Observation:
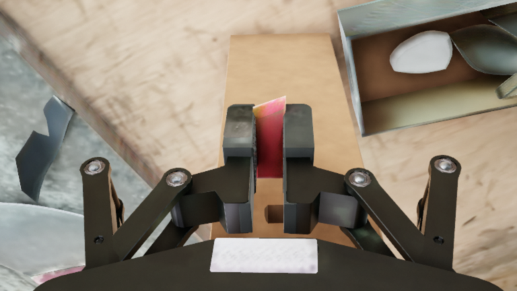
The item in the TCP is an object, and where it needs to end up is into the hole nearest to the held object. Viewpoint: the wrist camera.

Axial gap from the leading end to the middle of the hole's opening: 11.7 mm
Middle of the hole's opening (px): [283, 213]
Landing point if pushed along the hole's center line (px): [270, 203]
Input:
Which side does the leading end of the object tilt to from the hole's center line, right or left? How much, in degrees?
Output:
0°
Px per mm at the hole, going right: 3.2
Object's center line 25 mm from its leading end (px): [268, 105]
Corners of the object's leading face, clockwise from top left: [256, 171], [284, 171], [284, 181], [255, 181]
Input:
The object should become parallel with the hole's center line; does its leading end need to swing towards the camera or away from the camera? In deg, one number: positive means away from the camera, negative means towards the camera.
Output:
2
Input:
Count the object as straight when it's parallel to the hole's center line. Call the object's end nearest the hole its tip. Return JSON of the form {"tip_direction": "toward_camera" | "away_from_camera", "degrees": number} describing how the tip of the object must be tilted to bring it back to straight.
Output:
{"tip_direction": "away_from_camera", "degrees": 2}
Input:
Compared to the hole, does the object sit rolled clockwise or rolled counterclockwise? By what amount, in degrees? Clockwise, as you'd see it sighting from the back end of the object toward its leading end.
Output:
Clockwise, 2°
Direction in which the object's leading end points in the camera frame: [0.03, 0.81, 0.59]
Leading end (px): [270, 176]
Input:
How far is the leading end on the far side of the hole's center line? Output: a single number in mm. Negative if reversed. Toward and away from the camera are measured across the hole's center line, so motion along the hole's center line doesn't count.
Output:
4.4
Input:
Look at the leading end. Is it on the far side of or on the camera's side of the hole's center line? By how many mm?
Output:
Far side, 4.4 mm
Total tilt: 2°
